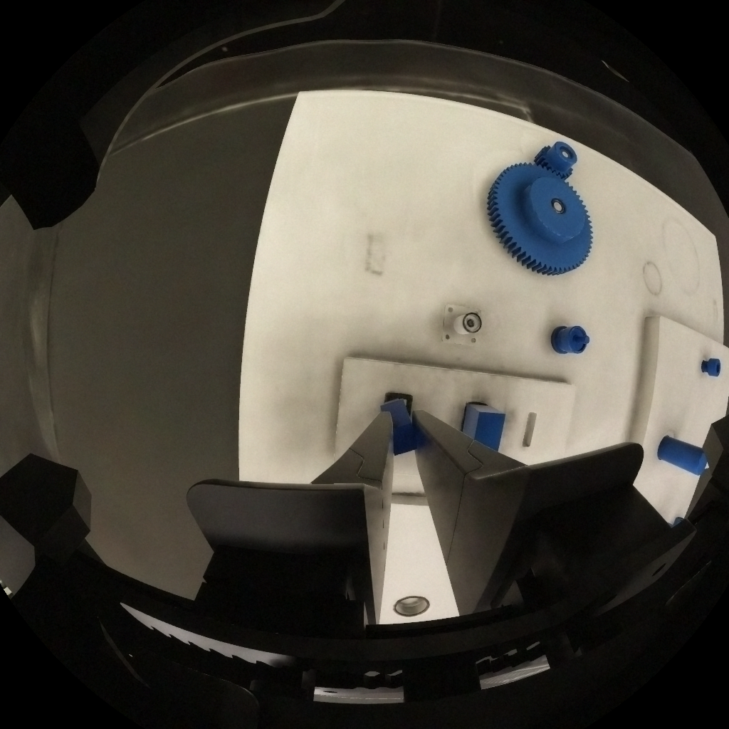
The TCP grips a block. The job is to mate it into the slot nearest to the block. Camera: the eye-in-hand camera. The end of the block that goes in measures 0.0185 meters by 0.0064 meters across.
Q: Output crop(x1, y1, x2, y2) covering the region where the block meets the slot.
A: crop(360, 380, 460, 480)
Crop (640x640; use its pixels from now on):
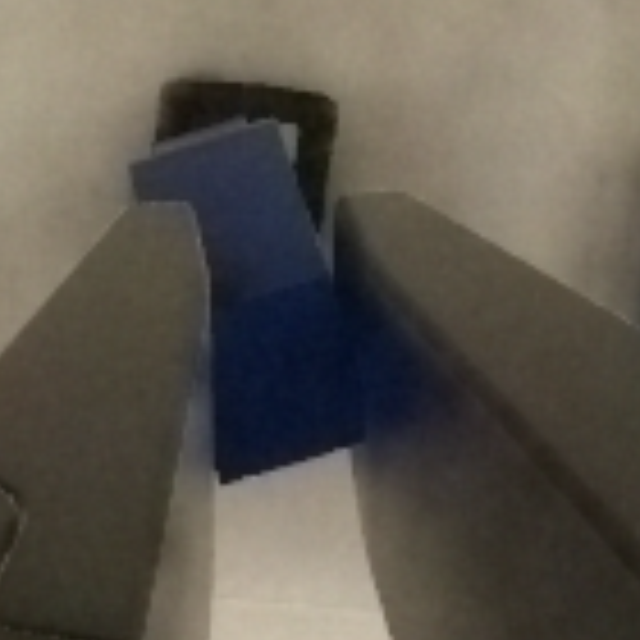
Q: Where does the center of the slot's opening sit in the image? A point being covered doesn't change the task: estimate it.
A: (227, 259)
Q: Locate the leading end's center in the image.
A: (237, 259)
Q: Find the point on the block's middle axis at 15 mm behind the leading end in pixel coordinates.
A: (256, 321)
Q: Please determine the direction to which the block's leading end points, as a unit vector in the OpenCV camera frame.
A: [0.03, -0.06, 1.00]
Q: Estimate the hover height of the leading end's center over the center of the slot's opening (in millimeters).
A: 0.3
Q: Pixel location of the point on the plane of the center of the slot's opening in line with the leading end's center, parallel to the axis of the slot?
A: (237, 258)
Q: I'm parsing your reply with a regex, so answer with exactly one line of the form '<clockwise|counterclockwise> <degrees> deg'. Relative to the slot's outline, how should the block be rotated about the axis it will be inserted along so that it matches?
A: clockwise 24 deg
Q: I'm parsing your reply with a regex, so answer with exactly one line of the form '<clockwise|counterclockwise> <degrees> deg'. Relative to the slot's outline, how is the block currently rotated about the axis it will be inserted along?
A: counterclockwise 24 deg
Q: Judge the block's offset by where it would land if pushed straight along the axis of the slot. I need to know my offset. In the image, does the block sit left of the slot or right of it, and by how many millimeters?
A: Right of it, 0.6 mm
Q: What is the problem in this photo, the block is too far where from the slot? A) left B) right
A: B
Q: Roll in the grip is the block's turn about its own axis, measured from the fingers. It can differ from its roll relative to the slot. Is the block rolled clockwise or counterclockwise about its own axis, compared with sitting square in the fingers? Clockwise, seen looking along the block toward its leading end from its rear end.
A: Counterclockwise
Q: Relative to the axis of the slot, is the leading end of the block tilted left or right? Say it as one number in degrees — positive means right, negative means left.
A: 0
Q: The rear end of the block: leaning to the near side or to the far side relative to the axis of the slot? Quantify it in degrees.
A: 0 degrees
